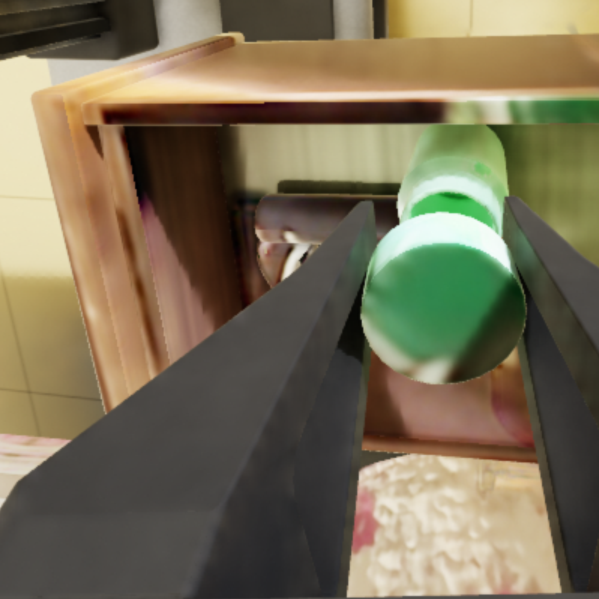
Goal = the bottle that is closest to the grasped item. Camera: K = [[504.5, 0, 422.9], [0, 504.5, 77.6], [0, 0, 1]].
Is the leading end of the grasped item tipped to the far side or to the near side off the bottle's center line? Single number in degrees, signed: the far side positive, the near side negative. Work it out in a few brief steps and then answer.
Leading end at (441, 278)
10 mm back along its center line: (443, 313)
If it were straight, that would be at (437, 313)
The difference has a component of 1.3 px to the near side
At about 4.75 px/mm, that's 1.3 / 4.75 = 0.3 mm
Its back end leans asin(0.3 / 10) = 2° that way, so its leading end points to the far side
Answer: 2
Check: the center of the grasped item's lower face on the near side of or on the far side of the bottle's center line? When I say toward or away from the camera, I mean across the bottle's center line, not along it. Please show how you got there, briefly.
Leading end at (441, 278), bottle at (449, 235)
Gap along the axis ≈ 21.4 mm
Pushed straight on, it lands at (449, 222)
Its miss has a component of 12.2 px to the near side
Scale that way ≈ 3.72 px/mm
Offset = 12.2 / 3.72 = 3.3 mm
Answer: near side
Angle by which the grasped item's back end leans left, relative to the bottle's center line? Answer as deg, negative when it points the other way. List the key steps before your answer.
Leading end at (441, 278)
10 mm back along its center line: (443, 313)
If it were straight, that would be at (437, 313)
The difference has a component of 6.5 px right
At about 5.62 px/mm, that's 6.5 / 5.62 = 1.2 mm
Its back end leans asin(1.2 / 10) = 7° that way, so its leading end points left
Answer: -7
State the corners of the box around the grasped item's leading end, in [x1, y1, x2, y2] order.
[367, 211, 515, 341]
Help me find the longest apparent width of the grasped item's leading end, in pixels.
148
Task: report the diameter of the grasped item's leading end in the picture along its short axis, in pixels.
130
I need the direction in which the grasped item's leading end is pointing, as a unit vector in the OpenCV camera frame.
[0.00, -0.23, 0.97]
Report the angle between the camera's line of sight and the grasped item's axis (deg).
35
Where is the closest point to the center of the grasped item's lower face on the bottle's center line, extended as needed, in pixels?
(442, 293)
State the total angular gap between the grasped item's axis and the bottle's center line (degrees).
7
